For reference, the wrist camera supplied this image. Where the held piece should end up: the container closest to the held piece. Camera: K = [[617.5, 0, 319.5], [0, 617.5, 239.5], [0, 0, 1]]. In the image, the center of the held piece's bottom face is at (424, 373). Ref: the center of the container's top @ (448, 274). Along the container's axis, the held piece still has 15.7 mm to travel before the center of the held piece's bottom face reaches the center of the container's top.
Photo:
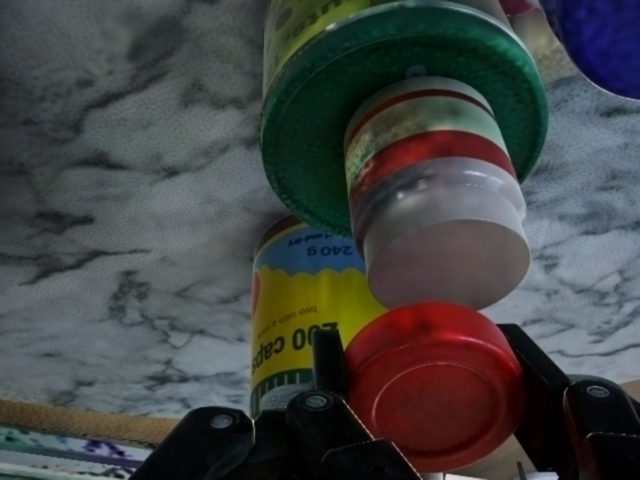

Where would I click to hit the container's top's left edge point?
(368, 289)

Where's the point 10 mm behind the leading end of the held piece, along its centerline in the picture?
(432, 401)

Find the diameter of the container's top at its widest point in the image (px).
166 px

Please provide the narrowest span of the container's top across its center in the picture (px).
95 px

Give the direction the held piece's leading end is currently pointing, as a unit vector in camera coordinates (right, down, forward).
[-0.04, -0.49, 0.87]

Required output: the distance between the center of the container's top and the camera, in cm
15.4 cm

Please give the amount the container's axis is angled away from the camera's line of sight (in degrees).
54°

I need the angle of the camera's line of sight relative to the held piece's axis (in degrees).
43°

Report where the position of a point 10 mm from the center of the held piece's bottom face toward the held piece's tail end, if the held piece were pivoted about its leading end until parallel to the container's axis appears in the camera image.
(430, 410)

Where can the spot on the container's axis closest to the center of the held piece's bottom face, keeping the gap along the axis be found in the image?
(461, 329)

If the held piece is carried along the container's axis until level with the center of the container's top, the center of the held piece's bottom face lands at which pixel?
(414, 320)

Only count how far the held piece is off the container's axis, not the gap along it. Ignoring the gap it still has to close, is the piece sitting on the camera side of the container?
No

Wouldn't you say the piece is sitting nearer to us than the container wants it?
No

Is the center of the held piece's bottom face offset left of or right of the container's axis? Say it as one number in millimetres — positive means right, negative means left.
-10.7

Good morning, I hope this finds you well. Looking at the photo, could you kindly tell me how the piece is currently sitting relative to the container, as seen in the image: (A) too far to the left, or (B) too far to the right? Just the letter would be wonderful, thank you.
A

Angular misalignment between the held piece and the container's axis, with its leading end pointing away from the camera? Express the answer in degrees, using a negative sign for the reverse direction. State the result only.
20

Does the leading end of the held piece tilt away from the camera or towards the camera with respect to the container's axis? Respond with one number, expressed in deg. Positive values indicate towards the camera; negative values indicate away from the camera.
-20
